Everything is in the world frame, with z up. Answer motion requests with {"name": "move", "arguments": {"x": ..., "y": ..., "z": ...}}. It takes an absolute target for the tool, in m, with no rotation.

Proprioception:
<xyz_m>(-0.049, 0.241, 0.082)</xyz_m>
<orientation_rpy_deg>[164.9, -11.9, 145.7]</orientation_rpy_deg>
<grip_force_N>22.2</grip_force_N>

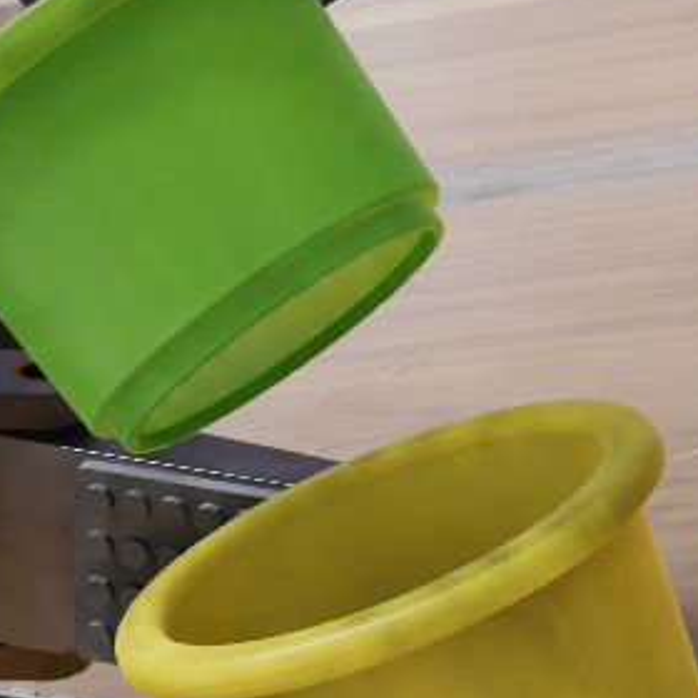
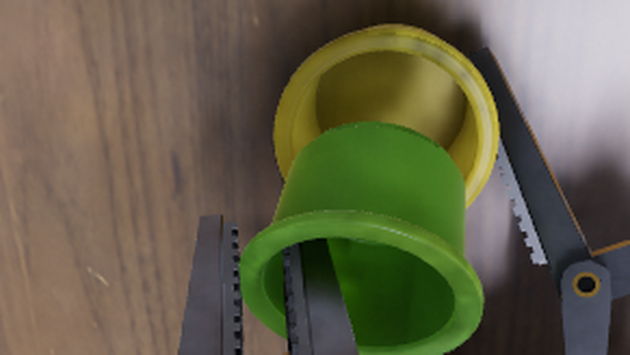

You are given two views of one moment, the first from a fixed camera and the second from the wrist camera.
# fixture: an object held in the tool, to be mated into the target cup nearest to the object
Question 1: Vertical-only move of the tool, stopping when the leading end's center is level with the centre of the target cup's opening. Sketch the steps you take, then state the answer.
Now at (-0.049, 0.241, 0.082)
Move by (0.000, 0.000, -0.020)
x: -0.049 + 0.000 = -0.049
y: 0.241 + 0.000 = 0.241
z: 0.082 - 0.020 = 0.062
Answer: {"name": "move", "arguments": {"x": -0.049, "y": 0.241, "z": 0.062}}
